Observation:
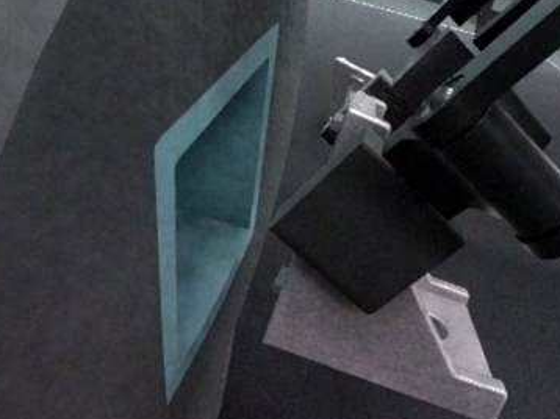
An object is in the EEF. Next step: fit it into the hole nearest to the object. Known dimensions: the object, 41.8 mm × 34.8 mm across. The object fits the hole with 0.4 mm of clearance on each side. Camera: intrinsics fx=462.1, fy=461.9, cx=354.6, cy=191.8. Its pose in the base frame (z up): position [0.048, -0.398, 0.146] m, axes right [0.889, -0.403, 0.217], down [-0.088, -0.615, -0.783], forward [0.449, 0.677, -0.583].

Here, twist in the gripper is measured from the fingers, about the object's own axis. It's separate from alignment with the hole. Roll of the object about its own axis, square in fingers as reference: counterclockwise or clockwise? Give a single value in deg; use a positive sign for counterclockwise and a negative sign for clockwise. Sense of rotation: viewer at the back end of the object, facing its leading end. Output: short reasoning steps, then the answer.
Across its leading end, its midline runs from (274, 283) to (334, 113)
Square in the fingers, that would run from (277, 276) to (332, 116)
So it's rolled about 9° clockwise
Answer: -9
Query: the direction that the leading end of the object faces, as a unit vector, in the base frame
[-0.83, 0.55, 0.10]
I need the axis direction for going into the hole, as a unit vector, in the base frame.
[-0.84, 0.54, 0.00]
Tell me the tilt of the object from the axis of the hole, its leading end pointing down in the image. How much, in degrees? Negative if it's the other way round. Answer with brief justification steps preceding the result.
Leading end at (302, 203)
30 mm back along its center line: (457, 259)
If it were straight, that would be at (463, 245)
The difference has a component of 14.8 px down in the image
At about 5.5 px/mm, that's 14.8 / 5.5 = 2.7 mm
Its back end leans asin(2.7 / 30) = 5° that way, so its leading end points up in the image
Answer: -5
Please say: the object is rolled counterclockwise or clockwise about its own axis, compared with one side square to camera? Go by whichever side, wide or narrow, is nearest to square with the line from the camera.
Counterclockwise
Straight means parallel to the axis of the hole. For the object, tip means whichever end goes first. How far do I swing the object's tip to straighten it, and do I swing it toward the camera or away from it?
3°, away from the camera
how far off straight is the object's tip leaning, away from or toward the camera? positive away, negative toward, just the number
-3°
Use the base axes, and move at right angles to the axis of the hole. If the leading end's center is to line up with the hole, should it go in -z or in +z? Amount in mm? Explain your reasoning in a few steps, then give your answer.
Move down in the image ≈ 4.8 mm, along [-0.35, -0.54, -0.76]
Move away from the camera ≈ -5.9 mm, along [0.41, 0.64, -0.65]
z: 4.8 × -0.76 + -5.9 × -0.65 = 0.2 mm
Answer: +z, 0.2 mm
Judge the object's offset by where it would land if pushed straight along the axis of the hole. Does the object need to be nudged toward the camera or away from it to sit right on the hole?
Toward it
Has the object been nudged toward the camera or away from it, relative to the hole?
Away from it
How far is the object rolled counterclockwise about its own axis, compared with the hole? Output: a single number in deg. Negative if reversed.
-20
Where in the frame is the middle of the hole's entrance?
(224, 211)
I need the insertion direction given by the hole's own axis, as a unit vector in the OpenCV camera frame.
[-0.97, -0.26, -0.01]
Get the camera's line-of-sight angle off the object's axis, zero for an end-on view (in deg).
87°
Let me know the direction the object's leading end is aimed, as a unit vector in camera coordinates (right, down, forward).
[-0.94, -0.35, -0.05]
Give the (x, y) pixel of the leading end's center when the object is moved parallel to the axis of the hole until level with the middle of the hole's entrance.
(240, 186)
